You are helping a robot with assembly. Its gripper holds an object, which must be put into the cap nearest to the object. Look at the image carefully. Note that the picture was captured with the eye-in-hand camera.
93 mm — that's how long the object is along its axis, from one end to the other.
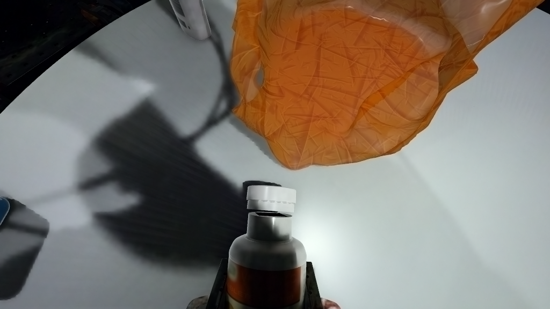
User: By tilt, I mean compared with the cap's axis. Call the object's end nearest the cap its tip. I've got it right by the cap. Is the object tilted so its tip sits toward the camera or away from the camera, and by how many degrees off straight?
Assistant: Tip toward the camera, 5°
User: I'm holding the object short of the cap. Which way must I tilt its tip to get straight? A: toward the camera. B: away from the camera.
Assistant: B
